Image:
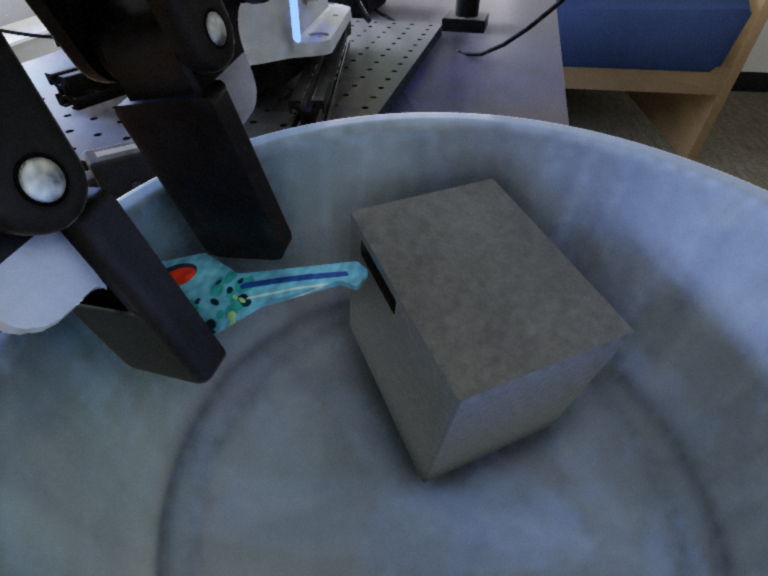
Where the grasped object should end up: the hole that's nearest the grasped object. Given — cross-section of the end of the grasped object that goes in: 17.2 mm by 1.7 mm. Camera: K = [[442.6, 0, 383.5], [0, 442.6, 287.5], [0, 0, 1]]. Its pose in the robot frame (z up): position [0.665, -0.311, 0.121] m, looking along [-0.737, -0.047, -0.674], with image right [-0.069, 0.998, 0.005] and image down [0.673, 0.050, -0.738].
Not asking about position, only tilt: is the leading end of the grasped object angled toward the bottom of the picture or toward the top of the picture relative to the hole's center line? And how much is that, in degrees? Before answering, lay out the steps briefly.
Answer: Leading end at [367, 271]
30 mm back along its center line: [236, 292]
If it were straight, that would be at [239, 306]
The difference has a component of 14.8 px toward the top of the picture
At about 4.61 px/mm, that's 14.8 / 4.61 = 3.2 mm
Its tail end leans asin(3.2 / 30) = 6° that way, so its leading end points toward the bottom of the picture
=> Down, 6°

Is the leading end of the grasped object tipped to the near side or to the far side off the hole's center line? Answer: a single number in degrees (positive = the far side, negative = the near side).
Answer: -3

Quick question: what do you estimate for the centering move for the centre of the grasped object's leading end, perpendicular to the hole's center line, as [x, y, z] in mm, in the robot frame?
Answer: [2.1, 1.1, -0.1]

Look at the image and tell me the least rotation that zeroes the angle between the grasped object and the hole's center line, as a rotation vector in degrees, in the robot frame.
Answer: [2, 1, 6]

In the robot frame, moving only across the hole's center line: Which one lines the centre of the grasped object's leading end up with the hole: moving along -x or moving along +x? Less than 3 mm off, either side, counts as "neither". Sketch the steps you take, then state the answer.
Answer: Move toward the bottom of the picture ≈ 1.6 mm, along [0.60, 0.32, -0.73]
Move to the far side ≈ -1.7 mm, along [-0.65, -0.34, -0.68]
x: 1.6 × 0.6 + -1.7 × -0.65 = 2.1 mm
=> neither
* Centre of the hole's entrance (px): [377, 275]
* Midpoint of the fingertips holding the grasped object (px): [213, 306]
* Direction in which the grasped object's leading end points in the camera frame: [0.95, -0.17, 0.25]
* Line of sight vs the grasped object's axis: 77°
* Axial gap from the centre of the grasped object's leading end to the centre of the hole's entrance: 1.4 mm
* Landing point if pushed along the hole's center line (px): [373, 269]
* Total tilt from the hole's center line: 7°
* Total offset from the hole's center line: 2.3 mm
